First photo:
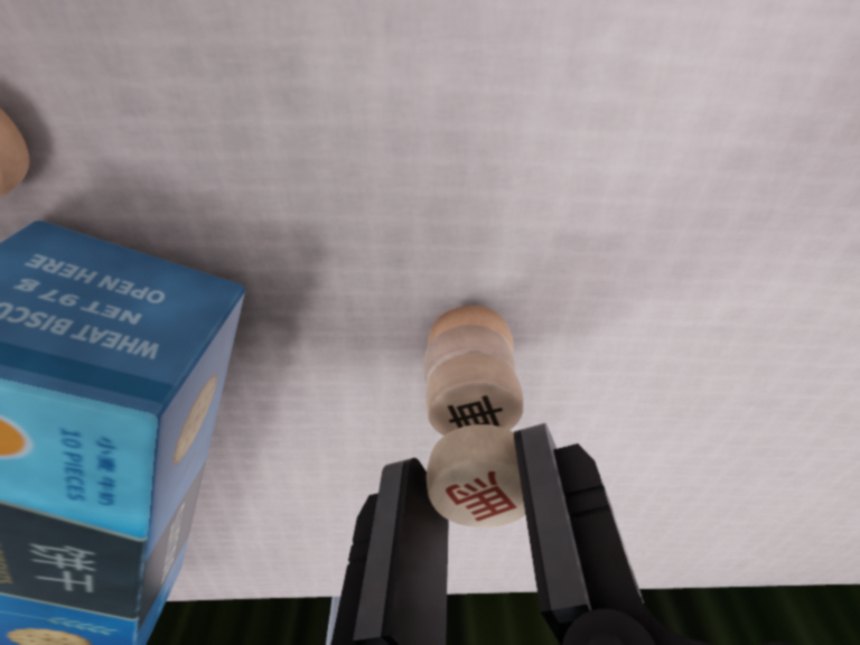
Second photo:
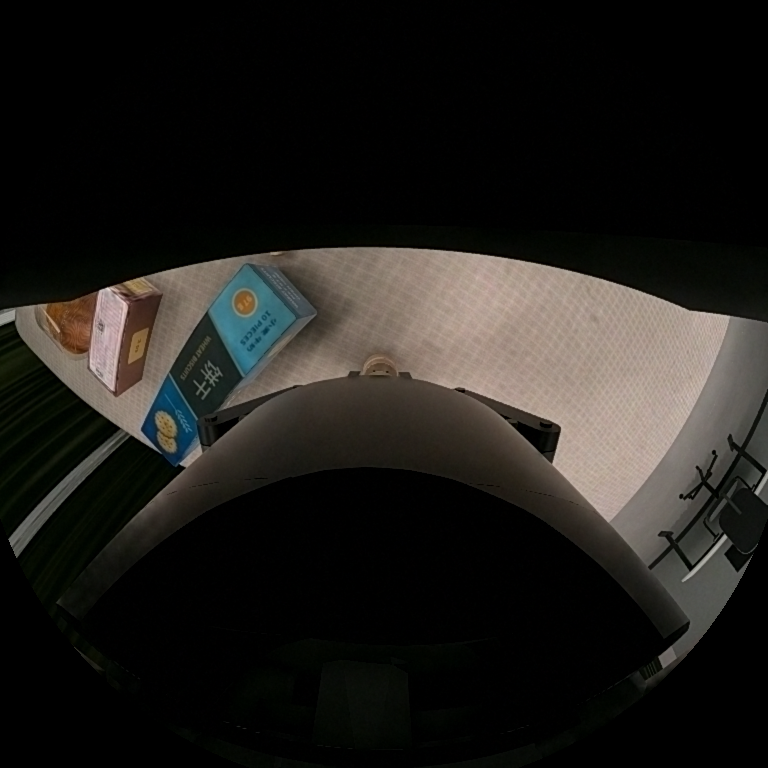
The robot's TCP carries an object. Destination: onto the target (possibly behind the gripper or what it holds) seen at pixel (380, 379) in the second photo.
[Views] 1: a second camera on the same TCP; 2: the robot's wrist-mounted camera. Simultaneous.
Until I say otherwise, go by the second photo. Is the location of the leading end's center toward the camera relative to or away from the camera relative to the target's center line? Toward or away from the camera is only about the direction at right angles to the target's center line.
away

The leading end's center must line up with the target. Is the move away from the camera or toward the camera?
toward

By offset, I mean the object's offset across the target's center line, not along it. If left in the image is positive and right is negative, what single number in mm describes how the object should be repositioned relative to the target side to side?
-0.8 mm

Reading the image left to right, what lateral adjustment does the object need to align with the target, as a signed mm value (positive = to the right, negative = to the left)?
+0.8 mm

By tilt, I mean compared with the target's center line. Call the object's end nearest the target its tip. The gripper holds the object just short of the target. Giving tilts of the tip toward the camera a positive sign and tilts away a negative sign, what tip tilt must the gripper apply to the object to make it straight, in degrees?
+8°

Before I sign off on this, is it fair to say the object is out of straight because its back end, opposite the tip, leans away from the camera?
No
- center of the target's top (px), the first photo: (475, 415)
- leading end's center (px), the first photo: (480, 459)
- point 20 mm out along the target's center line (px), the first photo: (484, 488)
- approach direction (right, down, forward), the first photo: [-0.02, -0.65, 0.76]
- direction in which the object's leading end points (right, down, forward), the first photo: [0.05, -0.55, 0.83]
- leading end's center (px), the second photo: (379, 388)
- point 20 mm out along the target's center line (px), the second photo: (380, 391)
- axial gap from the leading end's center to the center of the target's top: 10.9 mm
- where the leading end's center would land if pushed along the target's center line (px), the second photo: (379, 382)
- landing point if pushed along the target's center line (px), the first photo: (476, 421)

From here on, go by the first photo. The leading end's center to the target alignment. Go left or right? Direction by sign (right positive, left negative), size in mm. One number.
0.0

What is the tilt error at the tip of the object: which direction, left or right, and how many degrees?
Right, 3°

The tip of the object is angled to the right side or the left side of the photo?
It is angled to the right side.
